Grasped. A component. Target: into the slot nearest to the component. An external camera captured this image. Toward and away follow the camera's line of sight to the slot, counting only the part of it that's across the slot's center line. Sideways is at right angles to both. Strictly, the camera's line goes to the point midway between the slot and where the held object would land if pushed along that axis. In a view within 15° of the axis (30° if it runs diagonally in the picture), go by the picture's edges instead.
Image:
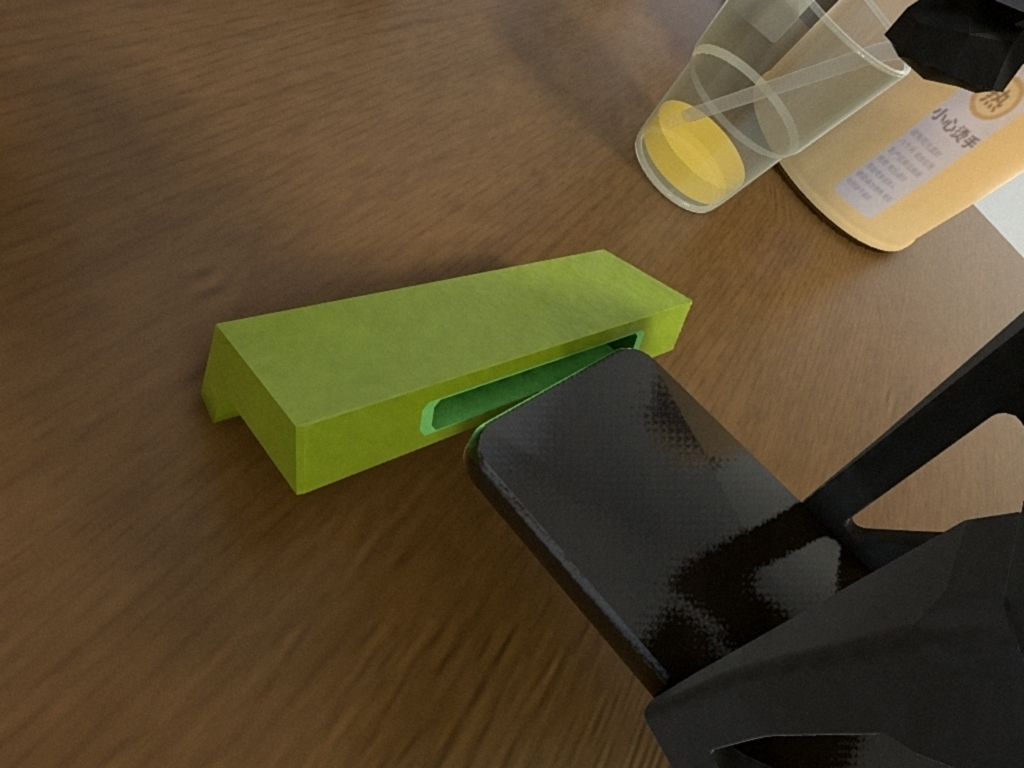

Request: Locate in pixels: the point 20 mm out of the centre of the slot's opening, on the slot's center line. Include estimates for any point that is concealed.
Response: [602, 418]

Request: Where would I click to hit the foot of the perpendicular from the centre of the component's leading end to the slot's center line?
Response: [558, 384]

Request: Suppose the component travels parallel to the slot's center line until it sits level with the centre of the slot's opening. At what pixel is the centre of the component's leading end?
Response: [542, 380]

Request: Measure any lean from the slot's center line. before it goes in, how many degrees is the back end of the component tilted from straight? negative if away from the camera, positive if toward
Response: -16°

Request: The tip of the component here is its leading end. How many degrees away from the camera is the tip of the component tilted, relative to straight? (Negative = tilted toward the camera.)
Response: -16°

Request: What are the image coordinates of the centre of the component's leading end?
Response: [553, 388]

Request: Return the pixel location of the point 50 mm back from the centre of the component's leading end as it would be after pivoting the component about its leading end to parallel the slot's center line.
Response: [709, 514]

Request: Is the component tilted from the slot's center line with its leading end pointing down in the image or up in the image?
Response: Up

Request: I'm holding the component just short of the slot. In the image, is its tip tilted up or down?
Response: Up

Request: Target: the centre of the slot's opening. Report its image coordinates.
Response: [547, 375]

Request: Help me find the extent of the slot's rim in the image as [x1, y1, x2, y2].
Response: [432, 336, 637, 426]
